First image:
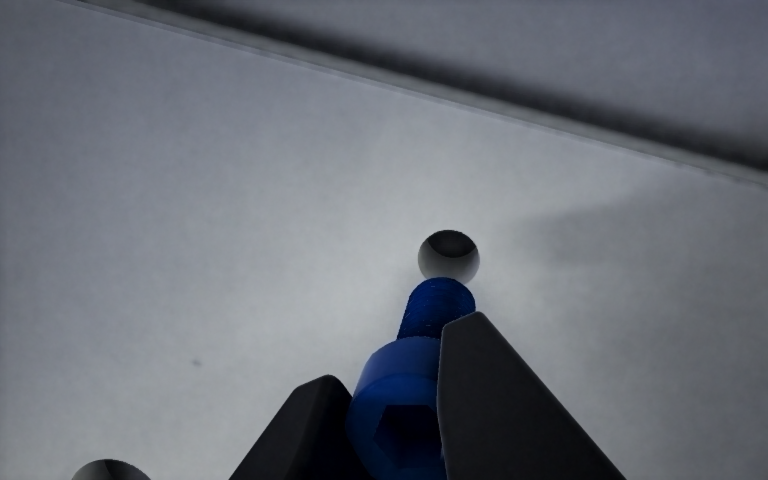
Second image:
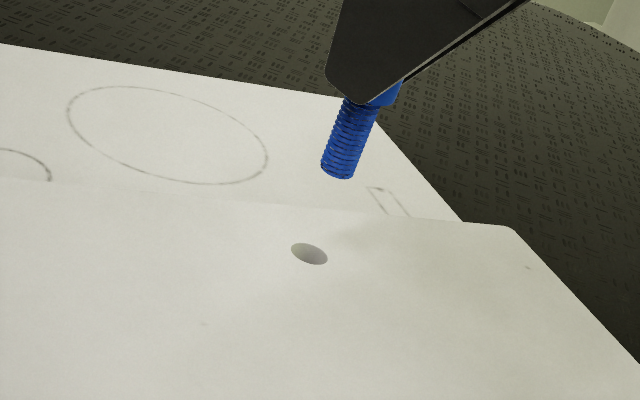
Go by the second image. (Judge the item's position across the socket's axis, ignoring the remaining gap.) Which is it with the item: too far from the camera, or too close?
Too far from the camera, 1.4 mm.
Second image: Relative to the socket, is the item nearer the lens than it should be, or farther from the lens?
Farther
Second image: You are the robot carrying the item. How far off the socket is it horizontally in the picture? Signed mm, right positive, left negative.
-0.9 mm
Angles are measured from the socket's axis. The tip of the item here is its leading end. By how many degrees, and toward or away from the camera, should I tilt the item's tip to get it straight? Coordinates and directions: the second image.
4 degrees, toward the camera.
